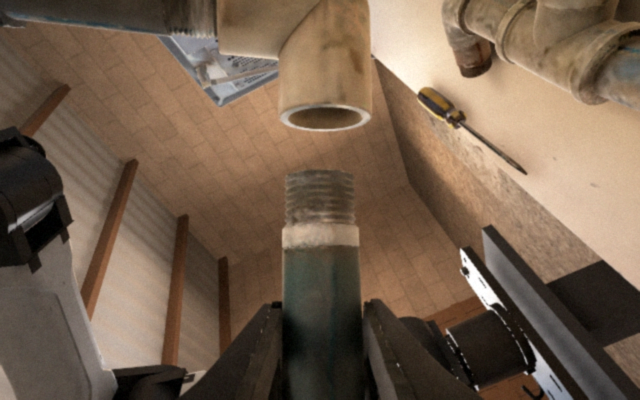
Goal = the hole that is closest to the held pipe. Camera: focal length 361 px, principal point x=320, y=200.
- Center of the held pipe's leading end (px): x=319, y=178
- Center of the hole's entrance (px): x=325, y=119
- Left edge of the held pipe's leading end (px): x=284, y=178
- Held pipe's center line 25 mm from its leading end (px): x=321, y=266
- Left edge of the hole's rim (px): x=289, y=119
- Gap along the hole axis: 18 mm
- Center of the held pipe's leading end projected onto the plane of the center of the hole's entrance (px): x=319, y=117
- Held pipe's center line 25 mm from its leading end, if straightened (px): x=320, y=266

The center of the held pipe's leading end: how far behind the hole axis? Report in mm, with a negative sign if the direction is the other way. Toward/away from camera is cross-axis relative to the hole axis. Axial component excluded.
-2

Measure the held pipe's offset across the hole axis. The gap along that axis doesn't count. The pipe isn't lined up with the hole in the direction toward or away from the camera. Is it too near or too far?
Too near

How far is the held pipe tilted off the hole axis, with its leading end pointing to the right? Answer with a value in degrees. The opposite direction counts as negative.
-1

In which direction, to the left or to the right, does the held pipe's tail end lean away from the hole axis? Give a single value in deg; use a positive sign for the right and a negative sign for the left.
+1

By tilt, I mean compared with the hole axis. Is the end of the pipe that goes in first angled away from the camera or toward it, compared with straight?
away

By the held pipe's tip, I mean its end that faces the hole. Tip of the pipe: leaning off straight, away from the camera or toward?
Away
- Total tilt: 7°
